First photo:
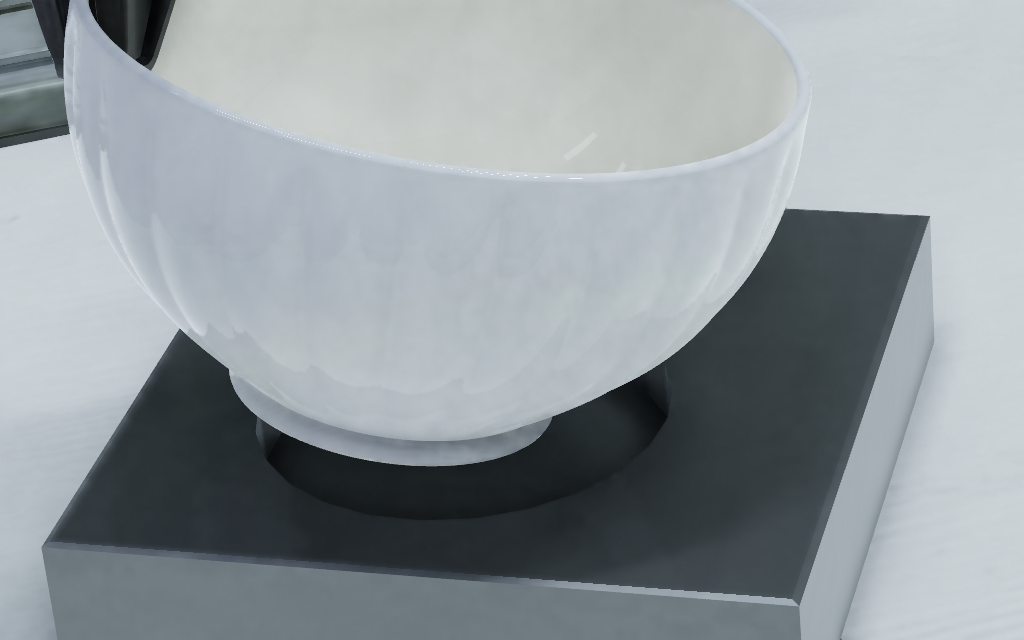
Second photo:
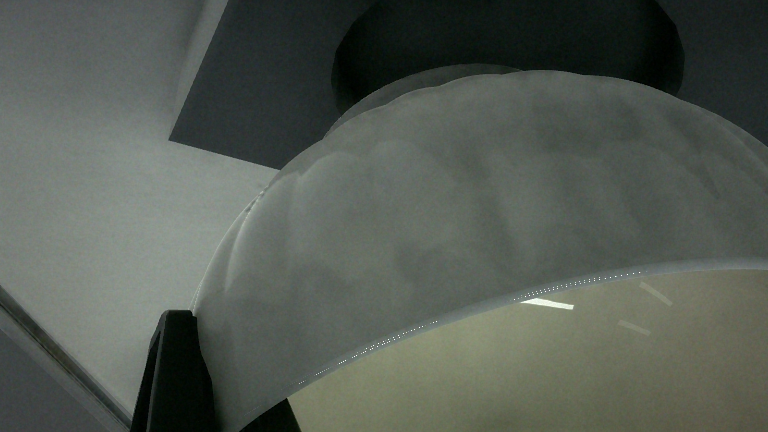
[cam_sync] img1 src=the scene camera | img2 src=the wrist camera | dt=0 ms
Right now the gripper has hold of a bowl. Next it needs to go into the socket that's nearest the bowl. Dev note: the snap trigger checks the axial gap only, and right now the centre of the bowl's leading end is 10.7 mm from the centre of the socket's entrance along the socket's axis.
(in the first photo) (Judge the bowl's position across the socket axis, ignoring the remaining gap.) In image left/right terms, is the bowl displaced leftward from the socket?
Yes
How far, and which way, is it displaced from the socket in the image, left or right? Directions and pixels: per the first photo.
12 mm left
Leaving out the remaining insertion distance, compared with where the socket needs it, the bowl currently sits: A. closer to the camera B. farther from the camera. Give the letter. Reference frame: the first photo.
A
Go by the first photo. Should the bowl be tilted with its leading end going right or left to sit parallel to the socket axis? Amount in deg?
right, 13°
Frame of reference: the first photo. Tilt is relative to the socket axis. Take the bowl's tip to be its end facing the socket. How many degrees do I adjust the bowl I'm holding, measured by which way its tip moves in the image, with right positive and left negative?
13°
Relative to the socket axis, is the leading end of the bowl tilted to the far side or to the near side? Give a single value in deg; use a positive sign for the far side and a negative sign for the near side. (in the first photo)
-5
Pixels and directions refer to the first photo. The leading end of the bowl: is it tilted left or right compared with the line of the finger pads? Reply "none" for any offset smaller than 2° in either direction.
left
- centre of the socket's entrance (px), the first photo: [463, 404]
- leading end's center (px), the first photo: [391, 390]
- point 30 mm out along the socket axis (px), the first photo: [447, 252]
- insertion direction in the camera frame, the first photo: [0.08, 0.86, 0.51]
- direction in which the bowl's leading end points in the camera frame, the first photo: [-0.14, 0.90, 0.42]
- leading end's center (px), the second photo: [439, 155]
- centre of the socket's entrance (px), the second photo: [504, 88]
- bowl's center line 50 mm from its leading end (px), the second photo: [507, 371]
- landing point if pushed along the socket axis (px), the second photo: [439, 115]
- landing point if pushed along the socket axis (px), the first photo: [397, 444]
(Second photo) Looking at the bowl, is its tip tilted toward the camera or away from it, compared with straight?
away
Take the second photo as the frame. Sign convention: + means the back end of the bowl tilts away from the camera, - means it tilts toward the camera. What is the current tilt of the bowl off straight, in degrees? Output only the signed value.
-2
